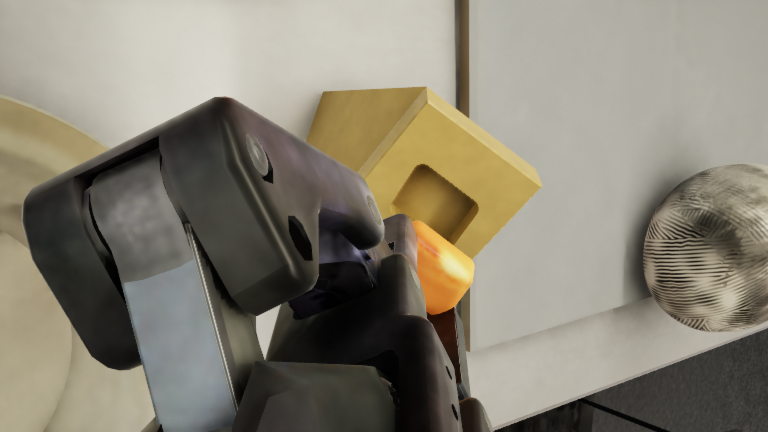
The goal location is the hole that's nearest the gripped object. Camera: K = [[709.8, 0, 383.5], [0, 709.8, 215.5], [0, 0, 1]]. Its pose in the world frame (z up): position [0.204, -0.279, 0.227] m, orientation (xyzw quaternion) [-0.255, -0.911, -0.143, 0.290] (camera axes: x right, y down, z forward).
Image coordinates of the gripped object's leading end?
(431, 258)
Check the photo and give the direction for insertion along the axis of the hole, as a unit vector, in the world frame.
[-0.67, 0.00, -0.74]
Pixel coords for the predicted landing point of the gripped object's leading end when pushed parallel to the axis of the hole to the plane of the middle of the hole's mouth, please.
(427, 205)
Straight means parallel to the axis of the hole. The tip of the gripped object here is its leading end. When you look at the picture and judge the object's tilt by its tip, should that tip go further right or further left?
The tip should go further left.
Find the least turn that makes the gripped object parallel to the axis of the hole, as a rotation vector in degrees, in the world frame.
[-2, -4, 2]
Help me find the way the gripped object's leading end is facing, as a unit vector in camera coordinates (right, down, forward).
[0.11, -0.43, 0.90]
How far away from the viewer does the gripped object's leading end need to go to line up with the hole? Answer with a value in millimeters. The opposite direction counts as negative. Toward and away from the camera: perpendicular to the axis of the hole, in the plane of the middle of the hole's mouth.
1
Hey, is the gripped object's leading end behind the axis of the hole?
no
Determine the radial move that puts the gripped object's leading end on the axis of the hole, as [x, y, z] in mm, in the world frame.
[-1.2, 1.7, 1.1]
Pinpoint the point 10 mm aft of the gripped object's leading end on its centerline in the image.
(429, 277)
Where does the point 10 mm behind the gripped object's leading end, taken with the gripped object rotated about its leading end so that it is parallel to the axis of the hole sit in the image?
(432, 278)
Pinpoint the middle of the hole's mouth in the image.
(434, 208)
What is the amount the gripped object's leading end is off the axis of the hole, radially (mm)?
2 mm
